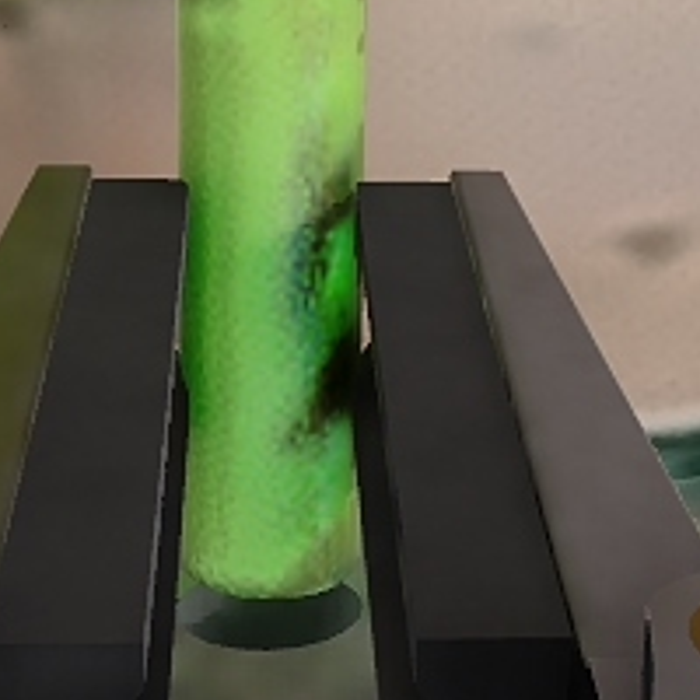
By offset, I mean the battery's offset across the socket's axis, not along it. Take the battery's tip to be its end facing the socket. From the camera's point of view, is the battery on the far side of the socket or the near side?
The far side

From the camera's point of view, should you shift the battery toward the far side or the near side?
The near side

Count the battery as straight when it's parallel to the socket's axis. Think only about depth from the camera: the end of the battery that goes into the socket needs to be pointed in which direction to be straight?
Away from the camera

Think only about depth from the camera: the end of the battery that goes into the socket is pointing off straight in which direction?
Toward the camera

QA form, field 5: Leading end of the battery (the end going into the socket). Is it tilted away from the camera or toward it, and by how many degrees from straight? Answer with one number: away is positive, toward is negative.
-3°
